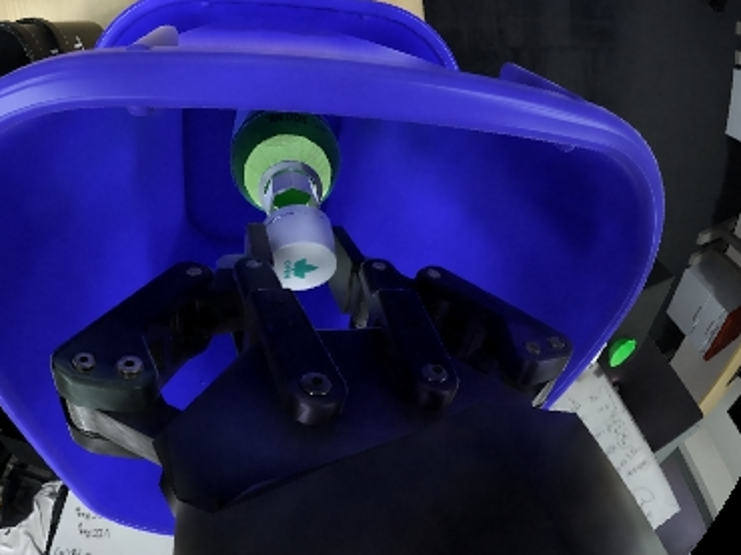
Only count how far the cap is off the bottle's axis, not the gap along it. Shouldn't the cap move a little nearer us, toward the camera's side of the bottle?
Yes
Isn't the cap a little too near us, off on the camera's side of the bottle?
No
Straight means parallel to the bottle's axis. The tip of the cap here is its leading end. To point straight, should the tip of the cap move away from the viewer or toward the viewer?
away
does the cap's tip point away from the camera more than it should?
no
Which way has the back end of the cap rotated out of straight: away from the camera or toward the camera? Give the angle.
Away from the camera, 15°
